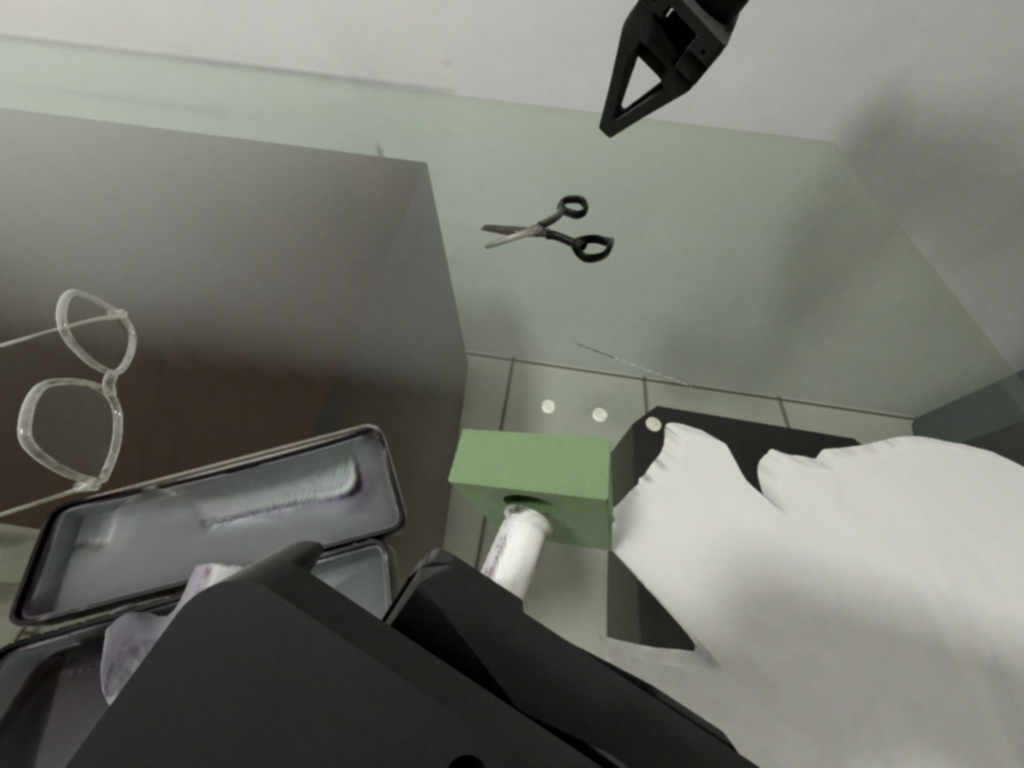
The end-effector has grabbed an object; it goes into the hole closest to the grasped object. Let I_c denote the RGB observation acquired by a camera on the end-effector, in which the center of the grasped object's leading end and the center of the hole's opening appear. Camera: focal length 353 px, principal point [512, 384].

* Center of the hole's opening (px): [529, 504]
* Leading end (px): [530, 516]
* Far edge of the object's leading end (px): [528, 523]
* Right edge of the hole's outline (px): [557, 509]
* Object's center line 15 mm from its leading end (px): [516, 551]
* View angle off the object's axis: 74 deg
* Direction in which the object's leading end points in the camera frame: [0.40, -0.73, 0.55]
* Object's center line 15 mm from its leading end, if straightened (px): [524, 554]
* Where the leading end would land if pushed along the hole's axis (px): [531, 505]

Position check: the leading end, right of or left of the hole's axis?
Right

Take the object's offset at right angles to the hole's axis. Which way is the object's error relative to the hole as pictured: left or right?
Right

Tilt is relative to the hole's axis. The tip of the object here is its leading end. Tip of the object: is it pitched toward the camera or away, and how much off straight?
Away, 3°

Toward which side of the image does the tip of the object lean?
Right

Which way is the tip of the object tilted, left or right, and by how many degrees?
Right, 12 degrees
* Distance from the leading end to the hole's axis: 1.3 mm
